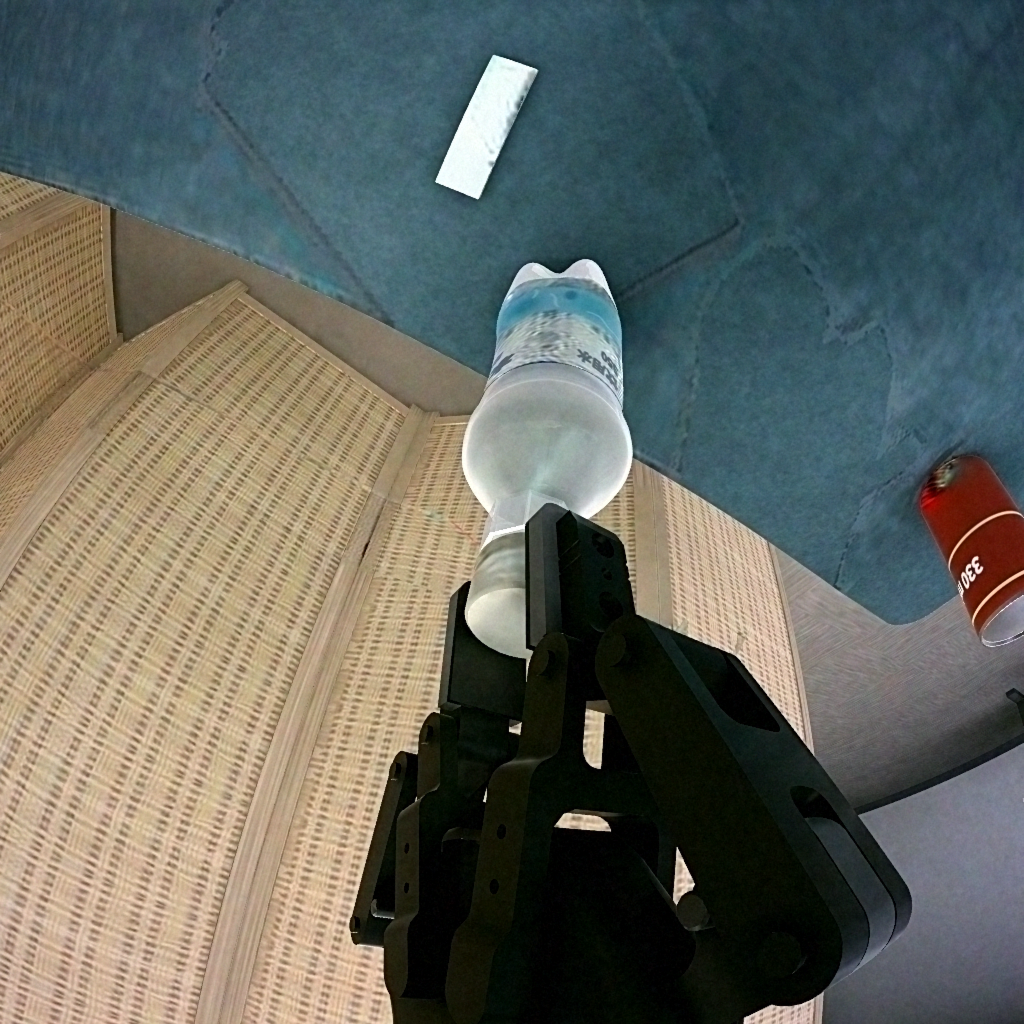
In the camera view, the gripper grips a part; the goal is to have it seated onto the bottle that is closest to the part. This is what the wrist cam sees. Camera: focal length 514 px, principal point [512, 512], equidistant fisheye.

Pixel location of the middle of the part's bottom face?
[533, 575]
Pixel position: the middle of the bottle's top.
[526, 558]
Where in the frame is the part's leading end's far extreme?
[528, 612]
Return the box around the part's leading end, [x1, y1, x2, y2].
[474, 532, 592, 612]
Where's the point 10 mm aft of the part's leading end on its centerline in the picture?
[528, 604]
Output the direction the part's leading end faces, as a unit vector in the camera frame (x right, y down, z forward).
[0.14, -0.65, 0.75]
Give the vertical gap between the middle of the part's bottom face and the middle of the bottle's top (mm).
5 mm
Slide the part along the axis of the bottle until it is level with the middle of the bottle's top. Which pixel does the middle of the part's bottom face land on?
[535, 561]
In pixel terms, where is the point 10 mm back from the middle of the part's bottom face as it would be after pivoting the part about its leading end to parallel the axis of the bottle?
[529, 606]
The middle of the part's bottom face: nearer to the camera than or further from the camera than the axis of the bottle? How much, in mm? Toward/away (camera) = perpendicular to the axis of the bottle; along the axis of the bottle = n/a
Further, 1 mm
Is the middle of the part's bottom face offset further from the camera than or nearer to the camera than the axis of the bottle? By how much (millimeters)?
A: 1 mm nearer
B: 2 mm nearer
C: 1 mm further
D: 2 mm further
C
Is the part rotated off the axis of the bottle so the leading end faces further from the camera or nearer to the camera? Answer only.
Further
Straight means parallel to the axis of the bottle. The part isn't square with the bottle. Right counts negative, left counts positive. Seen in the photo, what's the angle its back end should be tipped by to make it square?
-1.7°
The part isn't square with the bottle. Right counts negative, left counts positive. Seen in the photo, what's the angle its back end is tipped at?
1.7°
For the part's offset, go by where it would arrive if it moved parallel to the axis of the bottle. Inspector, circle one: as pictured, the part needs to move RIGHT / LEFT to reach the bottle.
Left
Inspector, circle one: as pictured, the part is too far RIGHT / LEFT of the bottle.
Right
